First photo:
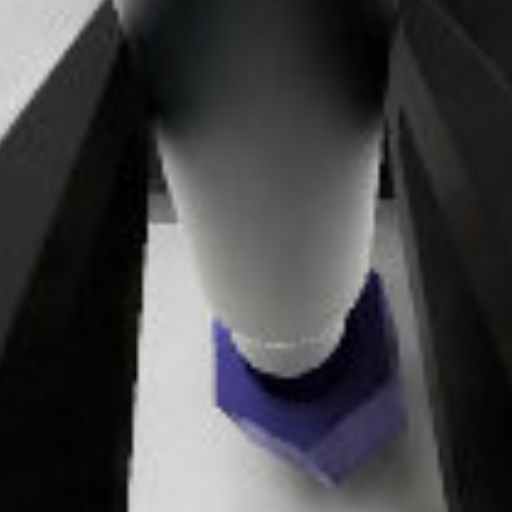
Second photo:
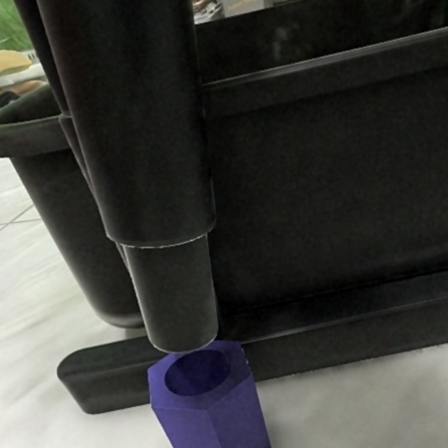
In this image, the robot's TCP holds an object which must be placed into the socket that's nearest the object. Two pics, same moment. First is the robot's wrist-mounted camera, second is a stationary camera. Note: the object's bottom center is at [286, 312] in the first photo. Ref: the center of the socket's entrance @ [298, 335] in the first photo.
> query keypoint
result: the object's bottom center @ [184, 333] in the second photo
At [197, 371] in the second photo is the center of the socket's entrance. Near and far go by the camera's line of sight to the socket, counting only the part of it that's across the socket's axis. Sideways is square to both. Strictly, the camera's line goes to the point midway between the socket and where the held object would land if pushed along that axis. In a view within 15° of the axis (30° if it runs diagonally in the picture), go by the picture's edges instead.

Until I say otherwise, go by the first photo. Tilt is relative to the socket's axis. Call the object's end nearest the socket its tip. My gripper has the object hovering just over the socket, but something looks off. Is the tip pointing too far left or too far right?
Too far left.
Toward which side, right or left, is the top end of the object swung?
right
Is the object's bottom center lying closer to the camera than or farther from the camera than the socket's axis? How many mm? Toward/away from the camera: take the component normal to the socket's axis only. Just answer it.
0.2 mm closer
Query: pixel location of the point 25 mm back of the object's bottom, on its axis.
[283, 268]
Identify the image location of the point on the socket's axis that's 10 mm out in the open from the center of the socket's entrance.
[290, 321]
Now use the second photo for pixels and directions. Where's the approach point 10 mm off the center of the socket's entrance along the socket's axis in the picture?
[188, 348]
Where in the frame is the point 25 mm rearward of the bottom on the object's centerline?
[168, 257]
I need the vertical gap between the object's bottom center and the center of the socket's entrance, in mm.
16.0
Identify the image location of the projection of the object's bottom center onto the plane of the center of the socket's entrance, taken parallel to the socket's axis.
[198, 371]
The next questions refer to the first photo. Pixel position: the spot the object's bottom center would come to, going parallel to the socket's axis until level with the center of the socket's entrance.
[300, 335]
